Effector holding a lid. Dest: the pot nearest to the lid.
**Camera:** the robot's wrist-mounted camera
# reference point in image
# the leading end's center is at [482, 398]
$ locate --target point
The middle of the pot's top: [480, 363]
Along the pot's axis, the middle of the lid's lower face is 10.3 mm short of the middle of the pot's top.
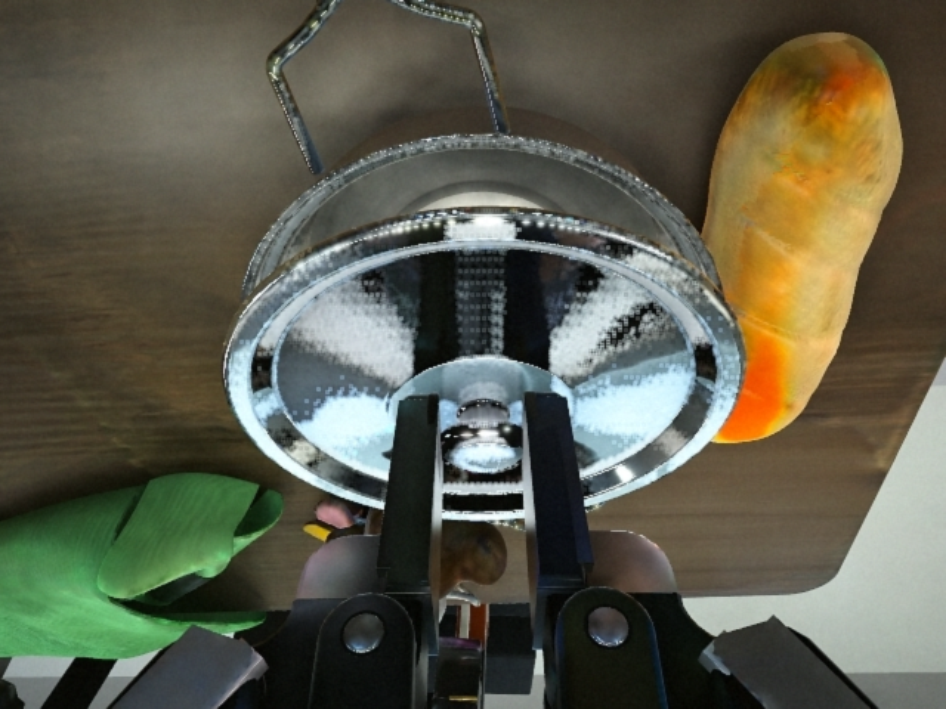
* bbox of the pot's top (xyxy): [239, 132, 728, 503]
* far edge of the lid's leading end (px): [479, 497]
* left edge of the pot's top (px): [244, 358]
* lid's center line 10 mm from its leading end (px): [483, 442]
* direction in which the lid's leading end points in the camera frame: [-0.01, -0.78, 0.63]
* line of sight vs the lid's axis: 55 deg
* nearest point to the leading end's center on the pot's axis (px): [480, 398]
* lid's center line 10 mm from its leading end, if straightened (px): [482, 437]

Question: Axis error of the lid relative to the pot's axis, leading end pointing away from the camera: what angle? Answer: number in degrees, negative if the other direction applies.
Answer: -9

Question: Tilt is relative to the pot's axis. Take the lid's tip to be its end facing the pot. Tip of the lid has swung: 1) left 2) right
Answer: 1
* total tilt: 9 deg
